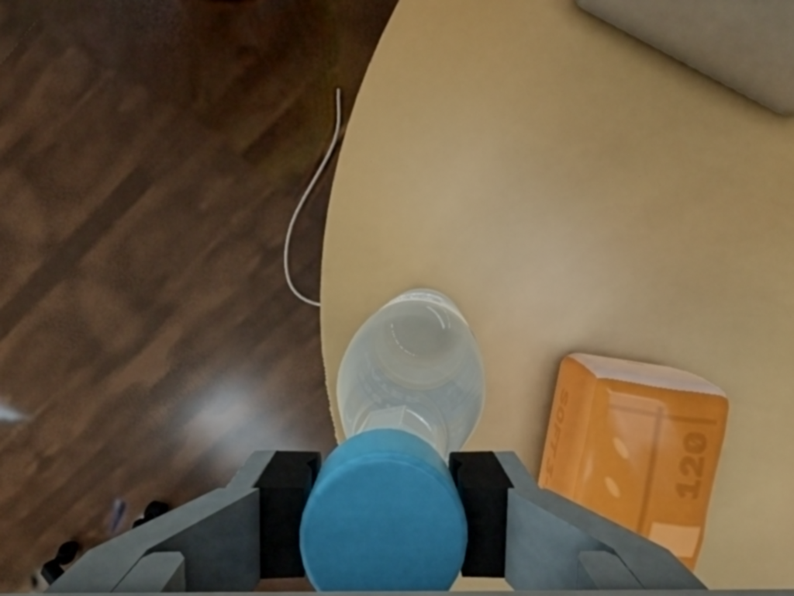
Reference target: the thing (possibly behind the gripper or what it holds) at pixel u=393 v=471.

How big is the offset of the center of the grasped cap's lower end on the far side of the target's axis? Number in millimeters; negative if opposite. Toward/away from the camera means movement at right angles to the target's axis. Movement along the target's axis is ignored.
+0.5

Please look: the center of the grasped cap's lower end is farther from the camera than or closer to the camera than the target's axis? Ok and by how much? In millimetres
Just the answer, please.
0.5 mm farther

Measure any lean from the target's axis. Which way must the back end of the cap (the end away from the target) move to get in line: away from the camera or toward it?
Away from the camera

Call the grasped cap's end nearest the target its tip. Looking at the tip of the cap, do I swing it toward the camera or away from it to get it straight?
Toward

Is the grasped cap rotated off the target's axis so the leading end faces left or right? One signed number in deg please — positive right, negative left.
-6

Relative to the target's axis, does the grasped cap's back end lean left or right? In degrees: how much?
6° right
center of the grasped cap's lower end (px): [384, 496]
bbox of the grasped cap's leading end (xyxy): [314, 426, 453, 566]
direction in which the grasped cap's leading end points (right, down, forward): [-0.03, 0.02, 1.00]
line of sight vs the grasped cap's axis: 28°
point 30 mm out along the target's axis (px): [371, 573]
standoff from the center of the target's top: 9.3 mm
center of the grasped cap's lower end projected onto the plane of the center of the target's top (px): [389, 472]
